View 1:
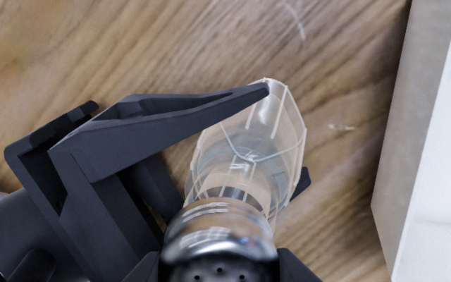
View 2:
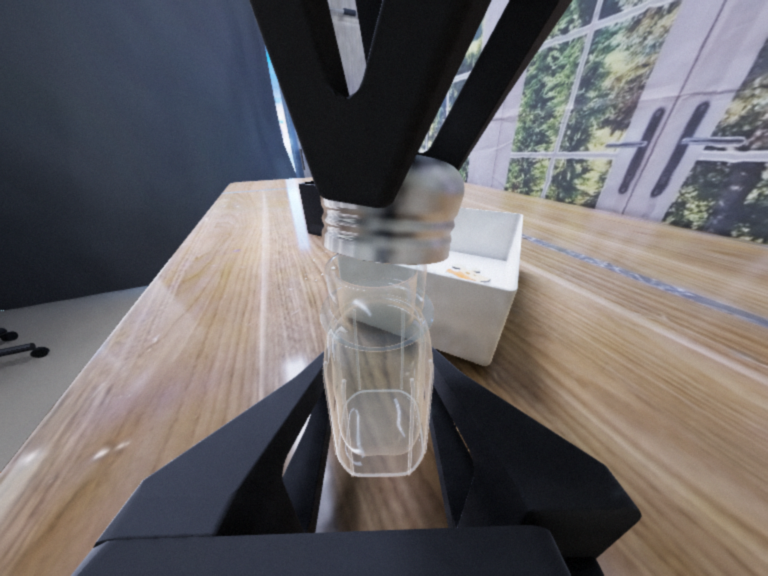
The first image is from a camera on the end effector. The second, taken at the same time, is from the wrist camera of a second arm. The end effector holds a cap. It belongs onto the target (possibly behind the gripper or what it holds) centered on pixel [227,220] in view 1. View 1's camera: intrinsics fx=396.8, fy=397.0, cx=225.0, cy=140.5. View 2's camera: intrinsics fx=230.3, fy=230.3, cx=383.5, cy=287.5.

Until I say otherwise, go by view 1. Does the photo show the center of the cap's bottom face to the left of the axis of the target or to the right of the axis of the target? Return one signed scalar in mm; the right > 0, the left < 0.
-0.4

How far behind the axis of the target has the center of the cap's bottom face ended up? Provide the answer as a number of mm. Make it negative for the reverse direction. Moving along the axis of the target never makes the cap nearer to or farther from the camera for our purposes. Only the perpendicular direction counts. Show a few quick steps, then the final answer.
View 1: leading end at (218, 243), target at (227, 220)
View 2: leading end at (385, 246), target at (376, 264)
Let g be the gap along the axis, d the offset away from view 1's camera, and s the offset to the right in view 1
s ≈ -0.4 mm
In view 1 it looks 7.3 mm out along the axis: 0.58 g + 0.82 d = 7.3
In view 2 it looks 4.6 mm out along the axis: 0.89 g - 0.32 d + 0.33 s = 4.6
Solving: g = 6.8 mm, d = 4.1 mm
So: 4.1

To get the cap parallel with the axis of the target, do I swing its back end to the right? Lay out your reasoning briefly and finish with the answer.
Leading end at (218, 243)
10 mm back along its center line: (219, 265)
If it were straight, that would be at (211, 264)
The difference has a component of 7.6 px to the right
At about 3.54 px/mm, that's 7.6 / 3.54 = 2.1 mm
Its back end leans asin(2.1 / 10) = 12° that way, so its leading end points to the left
So: no
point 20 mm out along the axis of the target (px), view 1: (214, 261)
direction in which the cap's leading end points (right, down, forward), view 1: [-0.03, -0.40, 0.92]
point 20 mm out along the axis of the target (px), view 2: (373, 192)
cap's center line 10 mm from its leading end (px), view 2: (389, 207)
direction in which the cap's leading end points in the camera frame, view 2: [-0.10, 0.92, 0.37]
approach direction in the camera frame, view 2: [0.01, 0.84, 0.54]
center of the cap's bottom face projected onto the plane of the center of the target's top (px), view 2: (385, 269)
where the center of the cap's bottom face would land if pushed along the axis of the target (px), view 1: (223, 230)
